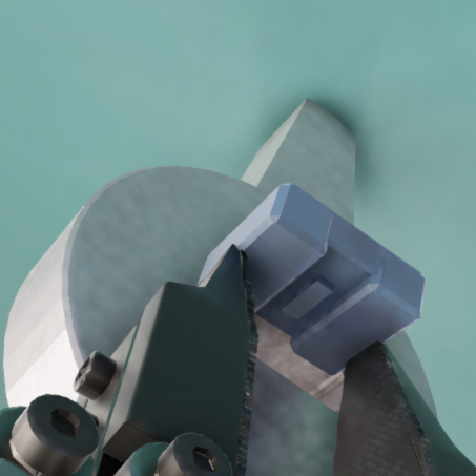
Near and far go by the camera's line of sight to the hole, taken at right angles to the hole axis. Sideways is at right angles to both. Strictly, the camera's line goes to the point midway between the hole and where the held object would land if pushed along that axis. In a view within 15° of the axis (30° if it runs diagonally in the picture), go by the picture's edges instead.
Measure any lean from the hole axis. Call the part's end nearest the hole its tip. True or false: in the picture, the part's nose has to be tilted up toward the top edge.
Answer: False
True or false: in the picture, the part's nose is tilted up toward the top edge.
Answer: True
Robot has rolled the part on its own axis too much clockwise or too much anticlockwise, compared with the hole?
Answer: anticlockwise
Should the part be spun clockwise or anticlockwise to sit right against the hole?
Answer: clockwise
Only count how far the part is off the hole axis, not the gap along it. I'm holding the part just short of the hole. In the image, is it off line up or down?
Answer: up
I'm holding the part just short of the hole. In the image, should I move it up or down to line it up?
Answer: down
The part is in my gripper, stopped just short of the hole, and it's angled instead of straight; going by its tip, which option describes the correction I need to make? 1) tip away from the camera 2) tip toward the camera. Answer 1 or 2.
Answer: 2
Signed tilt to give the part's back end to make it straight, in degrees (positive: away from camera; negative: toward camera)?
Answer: +8°
